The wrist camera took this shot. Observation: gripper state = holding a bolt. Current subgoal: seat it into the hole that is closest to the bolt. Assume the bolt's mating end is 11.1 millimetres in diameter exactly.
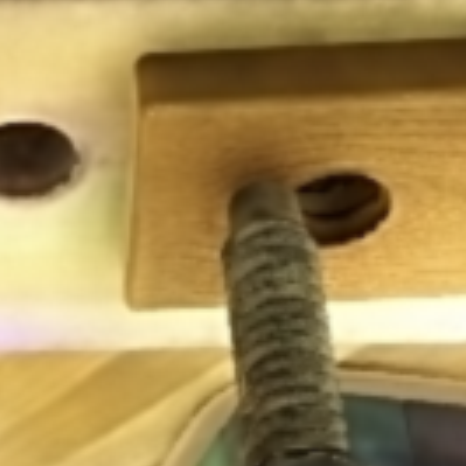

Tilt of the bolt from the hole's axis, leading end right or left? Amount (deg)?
1° right
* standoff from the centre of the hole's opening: 1.9 mm
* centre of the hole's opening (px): [334, 211]
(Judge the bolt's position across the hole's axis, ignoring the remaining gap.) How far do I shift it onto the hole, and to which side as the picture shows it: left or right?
8.3 mm to the right
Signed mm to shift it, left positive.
-8.3 mm
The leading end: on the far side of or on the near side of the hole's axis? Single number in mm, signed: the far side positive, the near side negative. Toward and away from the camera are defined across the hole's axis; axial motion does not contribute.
-7.4
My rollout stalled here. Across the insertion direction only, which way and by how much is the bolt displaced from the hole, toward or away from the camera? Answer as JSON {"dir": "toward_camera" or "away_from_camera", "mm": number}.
{"dir": "toward_camera", "mm": 7.4}
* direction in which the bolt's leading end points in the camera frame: [-0.01, -0.87, 0.49]
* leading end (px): [261, 200]
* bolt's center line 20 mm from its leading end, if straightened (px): [282, 335]
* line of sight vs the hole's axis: 52°
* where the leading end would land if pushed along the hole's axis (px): [259, 188]
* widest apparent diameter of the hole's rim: 112 px
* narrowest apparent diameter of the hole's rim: 67 px
